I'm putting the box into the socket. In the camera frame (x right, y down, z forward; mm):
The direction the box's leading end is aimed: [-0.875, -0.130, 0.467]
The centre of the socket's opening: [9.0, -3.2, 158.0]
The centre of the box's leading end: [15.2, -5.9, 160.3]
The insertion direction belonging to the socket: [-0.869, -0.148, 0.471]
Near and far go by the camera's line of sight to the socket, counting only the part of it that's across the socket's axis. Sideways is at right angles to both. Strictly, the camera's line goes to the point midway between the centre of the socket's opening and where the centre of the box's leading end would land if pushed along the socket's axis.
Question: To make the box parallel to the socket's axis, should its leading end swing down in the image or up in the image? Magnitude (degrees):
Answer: Up, 1°

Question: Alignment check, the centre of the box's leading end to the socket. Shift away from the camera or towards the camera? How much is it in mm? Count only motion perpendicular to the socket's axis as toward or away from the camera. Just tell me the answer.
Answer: Towards, 5 mm

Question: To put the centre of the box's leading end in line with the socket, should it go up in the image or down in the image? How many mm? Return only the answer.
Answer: Down, 4 mm
